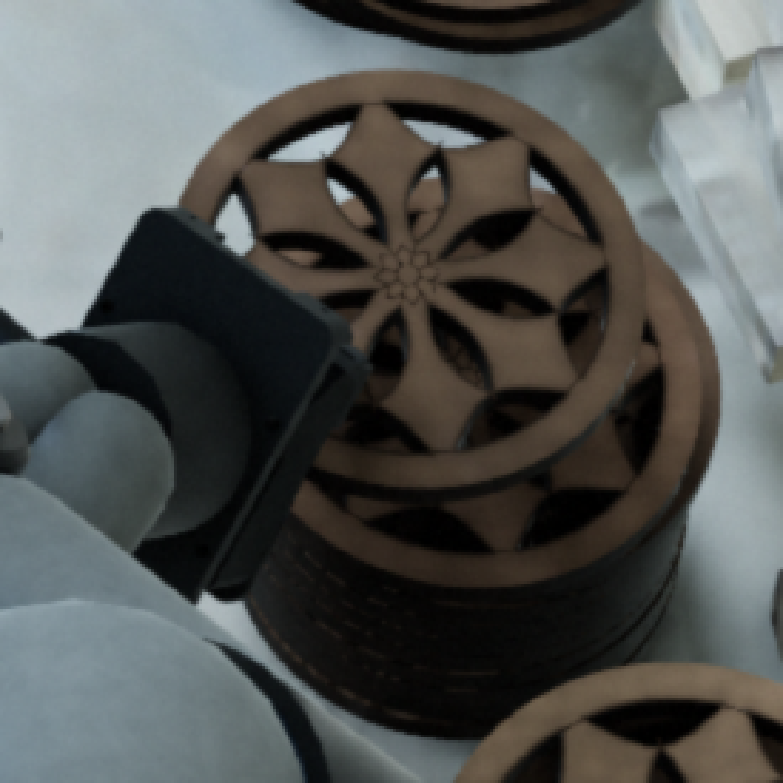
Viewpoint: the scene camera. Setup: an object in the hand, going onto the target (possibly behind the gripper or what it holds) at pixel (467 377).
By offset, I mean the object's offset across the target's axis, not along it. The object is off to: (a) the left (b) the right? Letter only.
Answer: a
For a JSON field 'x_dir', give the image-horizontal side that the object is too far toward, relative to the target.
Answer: left
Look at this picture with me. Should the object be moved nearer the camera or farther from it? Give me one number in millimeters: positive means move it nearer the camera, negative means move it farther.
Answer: +3 mm
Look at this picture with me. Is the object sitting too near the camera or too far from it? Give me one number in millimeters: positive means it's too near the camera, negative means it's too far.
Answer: -3 mm
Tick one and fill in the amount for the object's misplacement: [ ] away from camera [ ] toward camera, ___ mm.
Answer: Away from camera, 3 mm
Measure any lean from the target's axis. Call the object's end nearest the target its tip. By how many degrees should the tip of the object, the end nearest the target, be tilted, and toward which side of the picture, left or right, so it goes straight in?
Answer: 2° to the right
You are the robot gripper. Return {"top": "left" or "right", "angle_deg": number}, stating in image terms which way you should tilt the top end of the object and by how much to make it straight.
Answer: {"top": "left", "angle_deg": 2}
